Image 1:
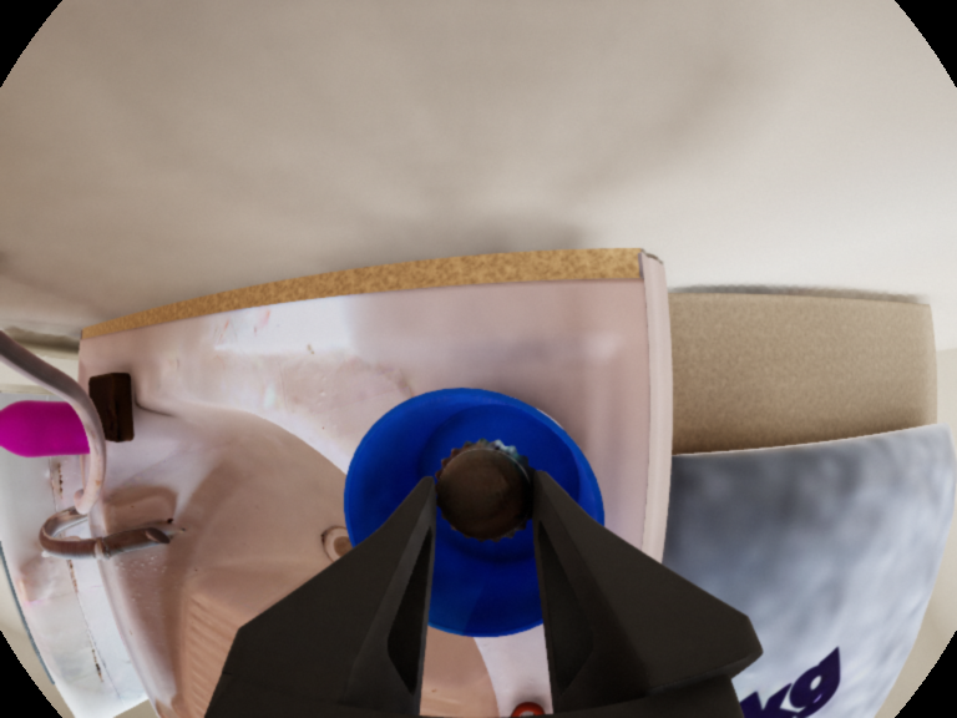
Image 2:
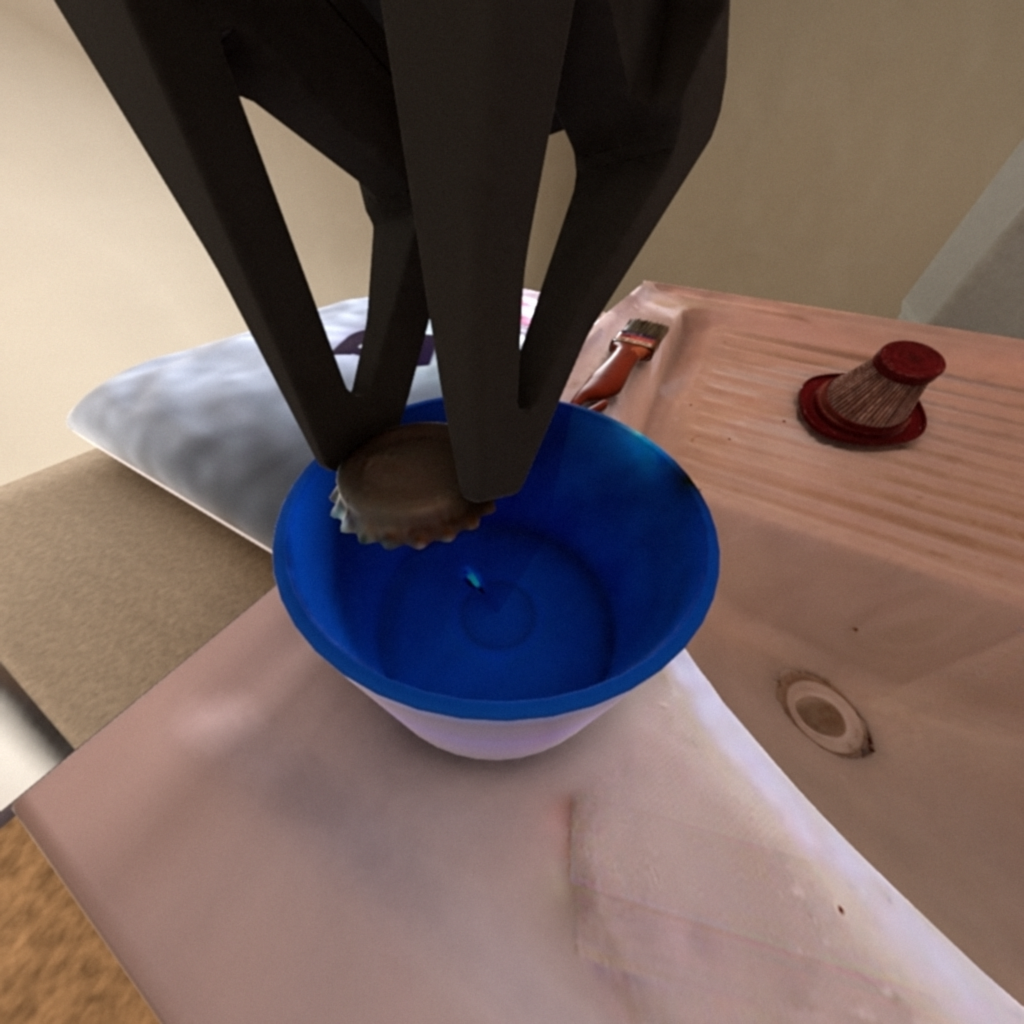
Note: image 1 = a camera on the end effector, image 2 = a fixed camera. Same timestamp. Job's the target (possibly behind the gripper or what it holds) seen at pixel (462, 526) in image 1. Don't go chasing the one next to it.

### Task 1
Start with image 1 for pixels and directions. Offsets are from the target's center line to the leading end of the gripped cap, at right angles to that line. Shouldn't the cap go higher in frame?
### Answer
No
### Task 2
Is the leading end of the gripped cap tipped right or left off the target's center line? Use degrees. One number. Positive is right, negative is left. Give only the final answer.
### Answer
-2.5
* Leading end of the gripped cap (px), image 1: [485, 492]
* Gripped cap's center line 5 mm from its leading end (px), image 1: [482, 495]
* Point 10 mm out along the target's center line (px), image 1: [453, 536]
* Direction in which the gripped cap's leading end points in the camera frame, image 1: [0.19, 0.11, 0.98]
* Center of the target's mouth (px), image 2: [502, 488]
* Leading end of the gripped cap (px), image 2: [420, 482]
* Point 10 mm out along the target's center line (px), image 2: [504, 453]
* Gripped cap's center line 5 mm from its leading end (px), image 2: [415, 462]
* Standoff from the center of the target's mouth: 8.6 mm
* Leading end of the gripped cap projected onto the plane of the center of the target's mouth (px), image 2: [426, 513]
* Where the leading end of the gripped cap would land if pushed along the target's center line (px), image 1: [491, 485]
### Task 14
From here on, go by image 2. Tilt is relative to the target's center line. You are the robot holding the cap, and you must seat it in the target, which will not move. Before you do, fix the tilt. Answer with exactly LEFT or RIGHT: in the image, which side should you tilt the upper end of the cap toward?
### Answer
RIGHT
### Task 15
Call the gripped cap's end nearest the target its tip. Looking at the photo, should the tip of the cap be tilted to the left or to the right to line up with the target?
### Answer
To the left.
